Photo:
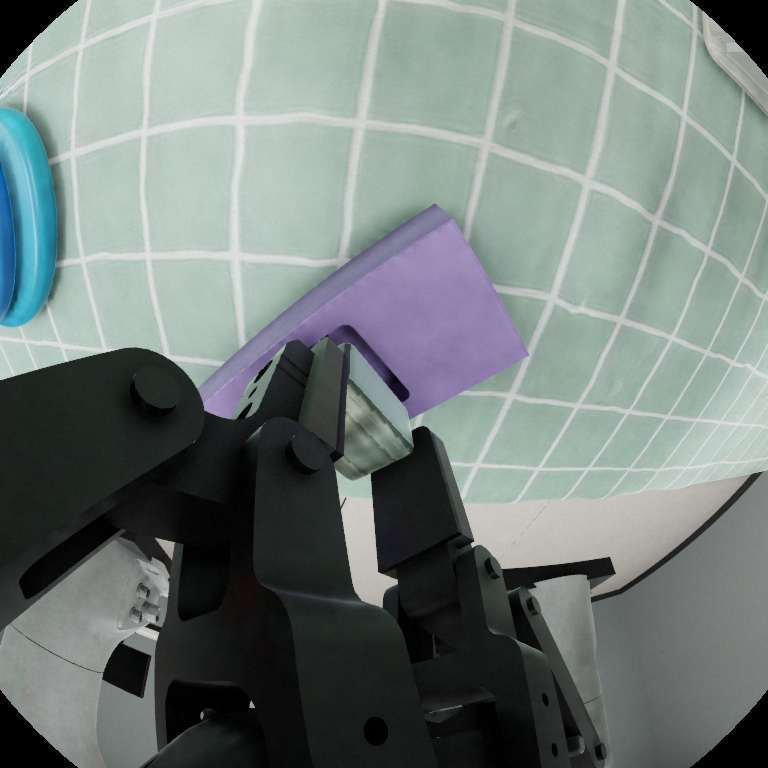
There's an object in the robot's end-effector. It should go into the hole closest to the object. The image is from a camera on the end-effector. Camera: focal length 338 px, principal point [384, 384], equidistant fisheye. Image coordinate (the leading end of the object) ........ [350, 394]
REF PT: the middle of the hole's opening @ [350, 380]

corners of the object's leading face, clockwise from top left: [287, 377], [348, 336], [408, 409], [351, 440]
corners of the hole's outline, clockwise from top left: [285, 364], [347, 320], [413, 396], [354, 428]
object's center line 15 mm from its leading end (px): [349, 428]
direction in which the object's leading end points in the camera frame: [-0.06, -0.57, 0.82]
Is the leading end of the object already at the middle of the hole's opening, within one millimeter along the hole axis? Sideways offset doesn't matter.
no
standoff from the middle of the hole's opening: 0.40 cm
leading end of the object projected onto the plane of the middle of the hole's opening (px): [351, 385]
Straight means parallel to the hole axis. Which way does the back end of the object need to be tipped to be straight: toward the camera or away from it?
The back end needs to be tipped away from the camera.
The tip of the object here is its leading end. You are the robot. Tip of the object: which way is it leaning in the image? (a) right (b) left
b
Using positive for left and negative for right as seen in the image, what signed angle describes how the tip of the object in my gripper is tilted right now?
3°
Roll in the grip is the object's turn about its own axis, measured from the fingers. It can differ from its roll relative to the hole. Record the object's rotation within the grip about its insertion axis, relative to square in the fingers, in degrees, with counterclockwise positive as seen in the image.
-8°
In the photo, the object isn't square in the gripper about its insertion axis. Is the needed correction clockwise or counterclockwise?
Counterclockwise
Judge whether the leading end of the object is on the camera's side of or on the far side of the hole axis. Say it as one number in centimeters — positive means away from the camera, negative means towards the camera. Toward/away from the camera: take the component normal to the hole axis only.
0.20
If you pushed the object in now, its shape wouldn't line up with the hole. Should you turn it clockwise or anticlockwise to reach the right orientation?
Turn it anticlockwise.
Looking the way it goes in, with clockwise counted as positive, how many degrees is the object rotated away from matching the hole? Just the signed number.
+2
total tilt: 4°
